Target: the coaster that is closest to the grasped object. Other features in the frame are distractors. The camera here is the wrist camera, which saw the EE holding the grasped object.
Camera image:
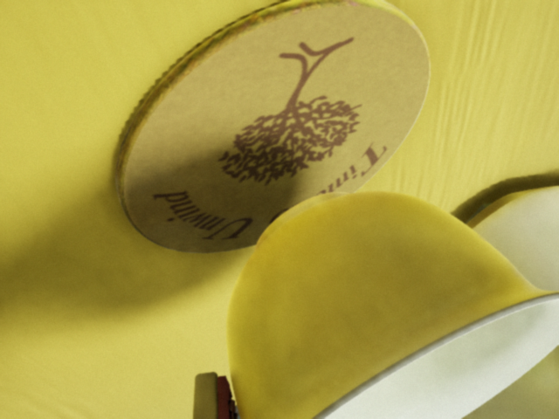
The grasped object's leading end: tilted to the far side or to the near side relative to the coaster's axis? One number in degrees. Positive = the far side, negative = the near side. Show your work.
Leading end at (308, 232)
50 mm back along its center line: (405, 391)
If it were straight, that would be at (405, 392)
The difference has a component of 0.9 px to the near side
At about 0.82 px/mm, that's 0.9 / 0.82 = 1.1 mm
Its back end leans asin(1.1 / 50) = 1° that way, so its leading end points to the far side
Answer: 1
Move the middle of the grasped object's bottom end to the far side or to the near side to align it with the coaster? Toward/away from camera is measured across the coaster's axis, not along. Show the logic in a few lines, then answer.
Leading end at (308, 232), coaster at (285, 148)
Gap along the axis ≈ 24.4 mm
Pushed straight on, it lands at (269, 169)
Its miss has a component of 8.9 px to the far side
Scale that way ≈ 1.88 px/mm
Offset = 8.9 / 1.88 = 4.7 mm
Answer: Near side
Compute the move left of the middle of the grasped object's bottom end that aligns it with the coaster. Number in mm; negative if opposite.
-7.2
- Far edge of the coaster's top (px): (324, 215)
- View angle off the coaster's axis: 56°
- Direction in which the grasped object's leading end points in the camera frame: [-0.44, -0.74, 0.51]
